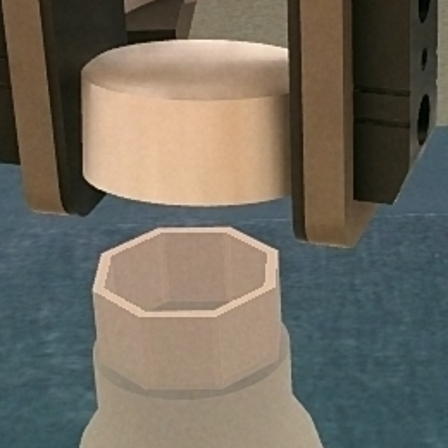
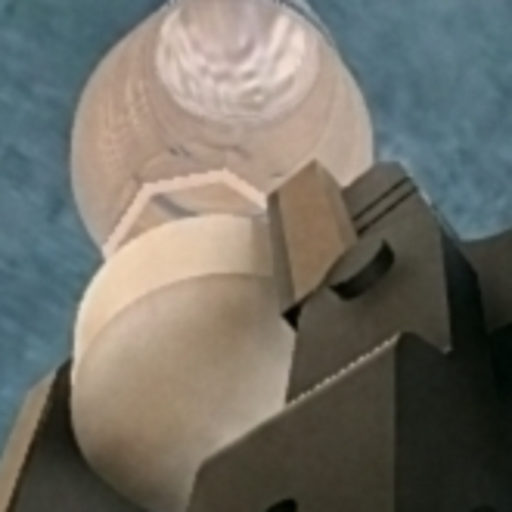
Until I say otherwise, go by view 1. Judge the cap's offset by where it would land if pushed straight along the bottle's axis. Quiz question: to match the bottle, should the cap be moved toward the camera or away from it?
Toward it

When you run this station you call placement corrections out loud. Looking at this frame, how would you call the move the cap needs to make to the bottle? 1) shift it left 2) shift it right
1

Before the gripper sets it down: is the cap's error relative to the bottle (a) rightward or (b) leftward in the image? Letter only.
a

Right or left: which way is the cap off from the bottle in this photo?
It's off to the right.

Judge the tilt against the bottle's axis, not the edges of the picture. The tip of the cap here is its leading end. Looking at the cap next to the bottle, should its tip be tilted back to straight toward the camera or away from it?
Its tip should be tilted back away from the camera.

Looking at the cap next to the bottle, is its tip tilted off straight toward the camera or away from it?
Its tip is tilted off toward the camera.

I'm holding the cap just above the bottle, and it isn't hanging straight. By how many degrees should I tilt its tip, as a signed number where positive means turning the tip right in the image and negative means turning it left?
4°

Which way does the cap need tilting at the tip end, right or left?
Right

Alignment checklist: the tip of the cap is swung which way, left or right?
left
